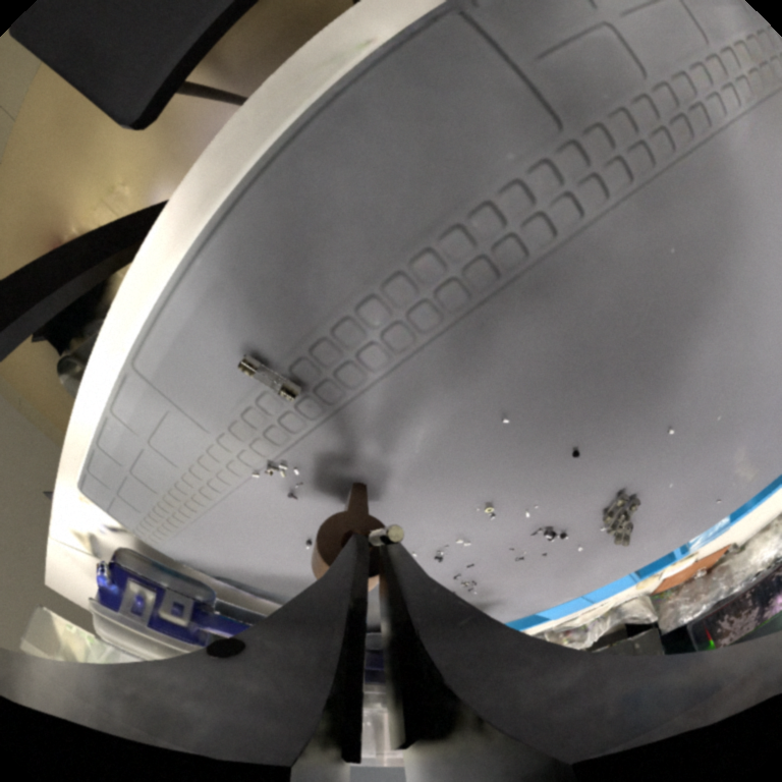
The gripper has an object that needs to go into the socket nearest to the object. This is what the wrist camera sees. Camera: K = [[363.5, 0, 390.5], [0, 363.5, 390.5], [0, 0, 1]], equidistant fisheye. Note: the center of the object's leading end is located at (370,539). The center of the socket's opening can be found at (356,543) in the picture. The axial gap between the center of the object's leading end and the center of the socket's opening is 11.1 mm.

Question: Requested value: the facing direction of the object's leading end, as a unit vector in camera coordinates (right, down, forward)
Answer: [-0.39, 0.44, 0.81]
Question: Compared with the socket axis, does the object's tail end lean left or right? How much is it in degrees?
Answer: 15° right
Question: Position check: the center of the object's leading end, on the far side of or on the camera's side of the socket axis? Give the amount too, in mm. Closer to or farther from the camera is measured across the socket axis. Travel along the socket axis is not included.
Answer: 3.0 mm to the camera's side
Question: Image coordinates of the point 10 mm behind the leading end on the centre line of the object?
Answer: (382,536)
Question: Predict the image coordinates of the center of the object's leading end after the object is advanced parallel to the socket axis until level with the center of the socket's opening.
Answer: (362,554)
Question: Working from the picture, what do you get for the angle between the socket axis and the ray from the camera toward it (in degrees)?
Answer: 30
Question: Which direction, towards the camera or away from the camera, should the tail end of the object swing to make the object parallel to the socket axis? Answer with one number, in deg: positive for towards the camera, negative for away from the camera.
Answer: -19
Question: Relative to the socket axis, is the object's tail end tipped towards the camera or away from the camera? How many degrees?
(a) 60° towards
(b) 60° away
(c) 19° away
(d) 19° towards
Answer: d
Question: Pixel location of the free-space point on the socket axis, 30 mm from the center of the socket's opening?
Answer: (378,493)
